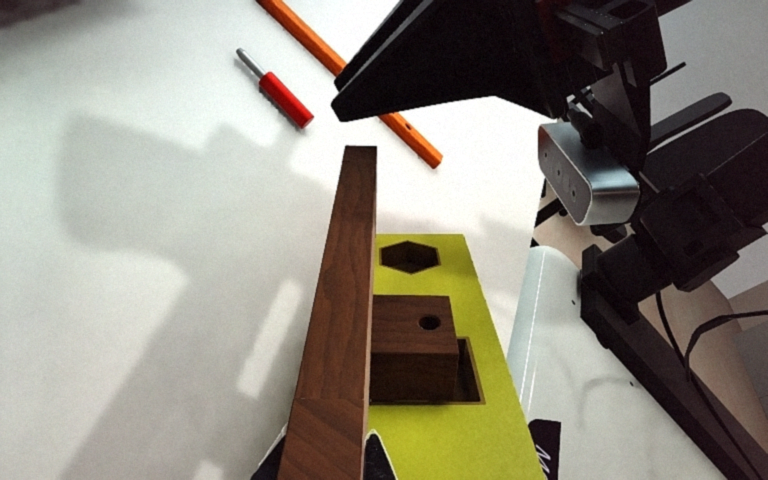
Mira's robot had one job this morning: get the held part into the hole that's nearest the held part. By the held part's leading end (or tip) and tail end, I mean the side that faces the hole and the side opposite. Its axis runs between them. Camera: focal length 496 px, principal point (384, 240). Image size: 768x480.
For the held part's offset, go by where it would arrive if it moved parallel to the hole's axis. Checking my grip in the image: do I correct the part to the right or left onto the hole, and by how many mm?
Right, 7.0 mm
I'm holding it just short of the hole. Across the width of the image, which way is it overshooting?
To the left.
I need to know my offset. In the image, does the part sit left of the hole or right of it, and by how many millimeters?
Left of it, 7.0 mm
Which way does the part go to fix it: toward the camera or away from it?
Away from the camera, 3.7 mm.
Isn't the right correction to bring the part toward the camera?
No
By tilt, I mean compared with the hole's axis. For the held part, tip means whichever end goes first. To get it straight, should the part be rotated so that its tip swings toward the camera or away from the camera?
Toward the camera
